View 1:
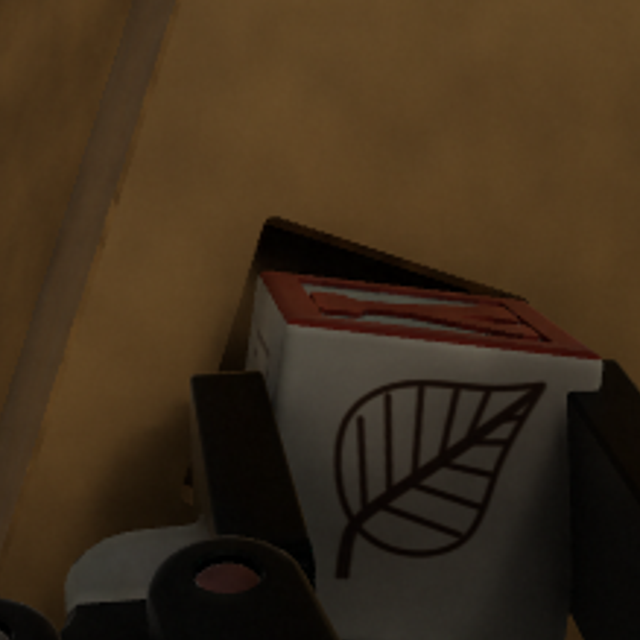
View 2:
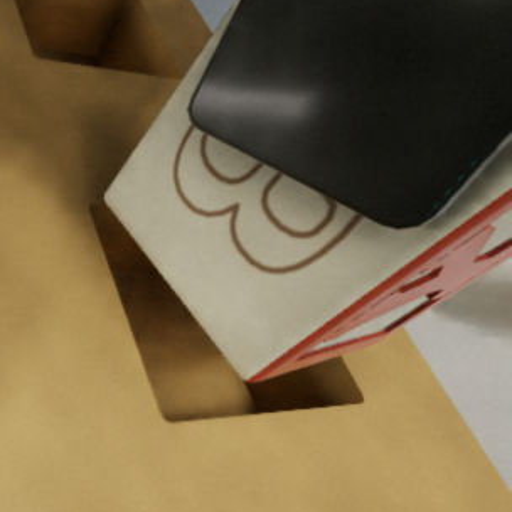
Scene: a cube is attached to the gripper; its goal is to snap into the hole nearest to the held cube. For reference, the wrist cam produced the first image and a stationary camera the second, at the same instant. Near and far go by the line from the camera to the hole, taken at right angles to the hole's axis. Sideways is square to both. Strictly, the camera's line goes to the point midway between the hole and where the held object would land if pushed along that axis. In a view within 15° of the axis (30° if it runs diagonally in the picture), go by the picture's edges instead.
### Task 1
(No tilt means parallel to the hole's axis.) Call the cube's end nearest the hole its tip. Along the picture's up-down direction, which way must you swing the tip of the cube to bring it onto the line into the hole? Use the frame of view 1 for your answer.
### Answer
Downward
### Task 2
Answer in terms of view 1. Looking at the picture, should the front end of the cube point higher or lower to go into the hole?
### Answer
lower
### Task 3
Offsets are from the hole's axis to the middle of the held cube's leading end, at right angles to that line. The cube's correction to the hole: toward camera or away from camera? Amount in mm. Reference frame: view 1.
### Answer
Toward camera, 1 mm.
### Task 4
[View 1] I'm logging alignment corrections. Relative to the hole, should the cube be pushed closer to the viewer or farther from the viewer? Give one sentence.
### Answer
It should be pushed closer to the viewer.
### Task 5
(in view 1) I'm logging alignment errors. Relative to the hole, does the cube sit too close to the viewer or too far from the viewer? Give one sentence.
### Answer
It sits too far from the viewer.
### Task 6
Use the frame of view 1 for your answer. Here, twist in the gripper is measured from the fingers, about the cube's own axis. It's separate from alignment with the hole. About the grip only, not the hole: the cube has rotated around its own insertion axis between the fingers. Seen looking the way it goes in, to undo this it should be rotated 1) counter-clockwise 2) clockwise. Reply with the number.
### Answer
1
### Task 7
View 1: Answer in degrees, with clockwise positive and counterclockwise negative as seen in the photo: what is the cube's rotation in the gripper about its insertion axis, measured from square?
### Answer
+9.2°
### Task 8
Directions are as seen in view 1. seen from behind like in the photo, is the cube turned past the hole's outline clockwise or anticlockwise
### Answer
anticlockwise
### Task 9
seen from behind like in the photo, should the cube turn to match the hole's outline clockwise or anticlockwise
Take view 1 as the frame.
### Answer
clockwise
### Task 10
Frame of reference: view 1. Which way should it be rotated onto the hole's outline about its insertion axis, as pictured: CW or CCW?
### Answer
CW
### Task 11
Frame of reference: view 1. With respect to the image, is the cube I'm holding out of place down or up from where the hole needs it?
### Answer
down
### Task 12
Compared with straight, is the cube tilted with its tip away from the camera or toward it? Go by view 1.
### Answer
It's tilted with its tip away from the camera.
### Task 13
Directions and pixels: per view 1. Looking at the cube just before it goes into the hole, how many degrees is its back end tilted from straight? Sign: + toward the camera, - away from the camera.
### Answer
+6.3°
